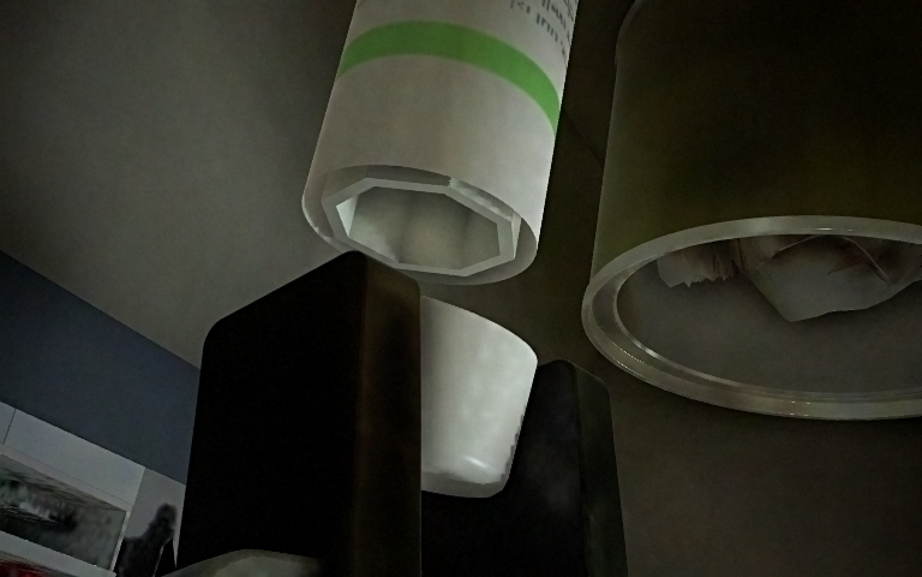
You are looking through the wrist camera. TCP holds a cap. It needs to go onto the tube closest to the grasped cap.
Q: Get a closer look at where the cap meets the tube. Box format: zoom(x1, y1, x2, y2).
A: zoom(210, 50, 590, 430)
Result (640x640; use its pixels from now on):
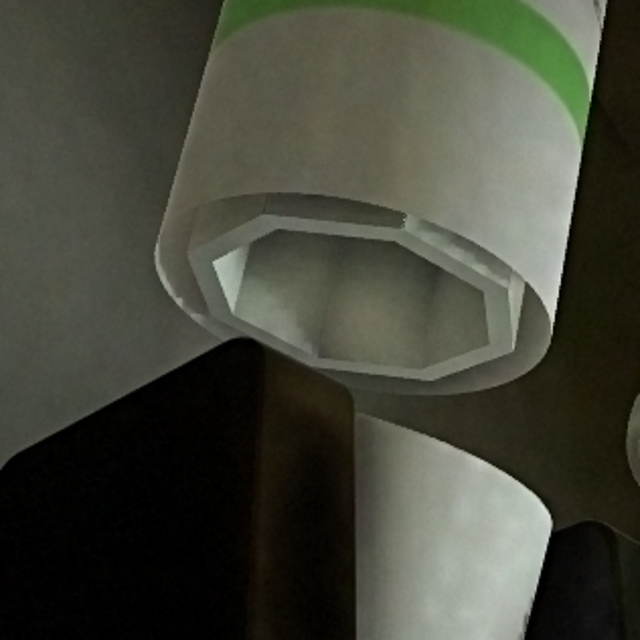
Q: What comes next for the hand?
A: Tilt the cap's rear end 4.3 deg right and 6.6 deg closer to the camera, pivoting on its leading end. Move the cap 2 mm left and 6 mm closer to the camera. Then push it straight on.
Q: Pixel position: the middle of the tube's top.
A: [352, 304]
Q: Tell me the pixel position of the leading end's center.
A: [354, 471]
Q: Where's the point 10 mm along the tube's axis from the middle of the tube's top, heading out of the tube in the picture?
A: [320, 463]
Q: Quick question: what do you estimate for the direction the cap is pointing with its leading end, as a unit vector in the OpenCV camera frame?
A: [0.25, -0.92, 0.30]
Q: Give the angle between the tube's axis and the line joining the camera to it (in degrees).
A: 63.4
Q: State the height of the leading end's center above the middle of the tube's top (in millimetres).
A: 8
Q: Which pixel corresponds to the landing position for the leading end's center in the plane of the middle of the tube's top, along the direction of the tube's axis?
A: [377, 355]
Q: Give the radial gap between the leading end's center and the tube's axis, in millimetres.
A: 7
